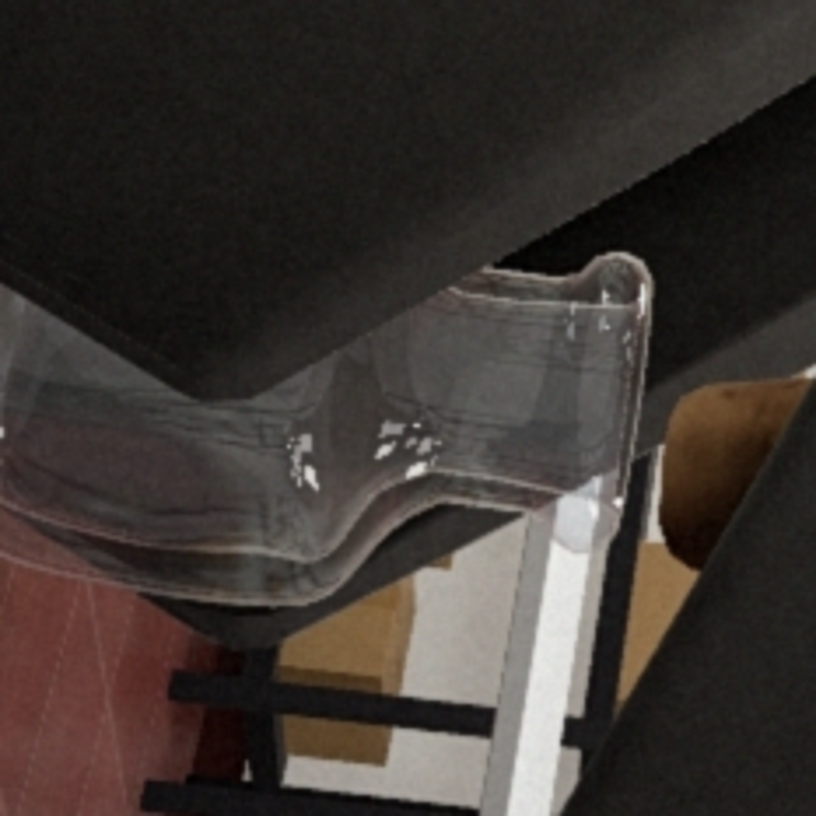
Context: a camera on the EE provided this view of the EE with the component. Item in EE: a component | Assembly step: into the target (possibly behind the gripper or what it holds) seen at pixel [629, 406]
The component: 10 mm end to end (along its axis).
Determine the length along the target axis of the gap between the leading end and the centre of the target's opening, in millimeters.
2.0 mm
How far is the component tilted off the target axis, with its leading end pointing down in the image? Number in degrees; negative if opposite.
0
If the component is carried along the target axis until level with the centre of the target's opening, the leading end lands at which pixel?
(605, 464)
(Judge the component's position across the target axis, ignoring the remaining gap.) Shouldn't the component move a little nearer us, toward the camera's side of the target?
No
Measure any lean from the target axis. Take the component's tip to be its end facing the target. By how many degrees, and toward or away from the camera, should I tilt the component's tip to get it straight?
14 degrees, toward the camera.
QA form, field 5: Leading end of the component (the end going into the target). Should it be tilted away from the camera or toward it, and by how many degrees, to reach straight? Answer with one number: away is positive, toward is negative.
-14°
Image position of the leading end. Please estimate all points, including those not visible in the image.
(669, 471)
